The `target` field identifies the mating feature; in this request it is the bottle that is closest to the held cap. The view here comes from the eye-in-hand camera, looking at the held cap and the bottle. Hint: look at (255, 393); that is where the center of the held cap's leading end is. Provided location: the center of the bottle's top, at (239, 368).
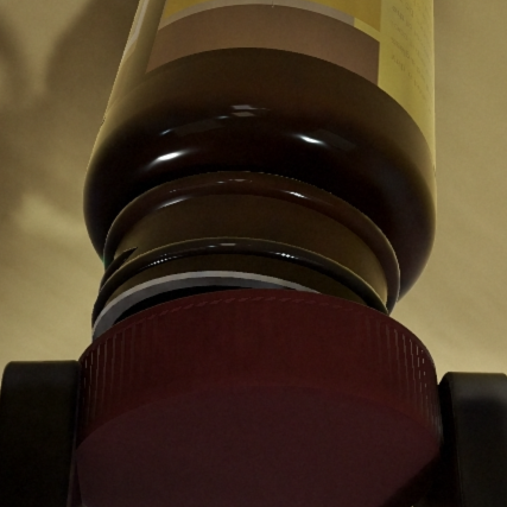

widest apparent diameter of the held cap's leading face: 365 px
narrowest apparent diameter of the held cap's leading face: 184 px
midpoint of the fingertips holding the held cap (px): (256, 391)
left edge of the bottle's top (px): (88, 349)
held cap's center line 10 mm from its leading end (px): (257, 474)
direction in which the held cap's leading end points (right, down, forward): [-0.06, -0.78, 0.62]
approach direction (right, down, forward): [0.07, -0.75, 0.65]
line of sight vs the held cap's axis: 60.2°
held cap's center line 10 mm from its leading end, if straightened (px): (245, 472)
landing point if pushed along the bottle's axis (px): (260, 361)
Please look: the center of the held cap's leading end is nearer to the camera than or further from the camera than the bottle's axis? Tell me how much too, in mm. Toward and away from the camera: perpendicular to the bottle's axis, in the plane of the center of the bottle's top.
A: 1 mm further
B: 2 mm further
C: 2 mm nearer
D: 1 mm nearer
C
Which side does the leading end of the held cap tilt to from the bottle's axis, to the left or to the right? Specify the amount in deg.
left, 7.4°
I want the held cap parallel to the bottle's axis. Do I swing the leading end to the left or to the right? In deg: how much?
right, 7.4°
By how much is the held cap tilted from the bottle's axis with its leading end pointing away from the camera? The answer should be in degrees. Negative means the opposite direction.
-1.2
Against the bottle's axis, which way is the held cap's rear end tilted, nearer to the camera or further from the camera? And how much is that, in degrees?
further, 1.2°
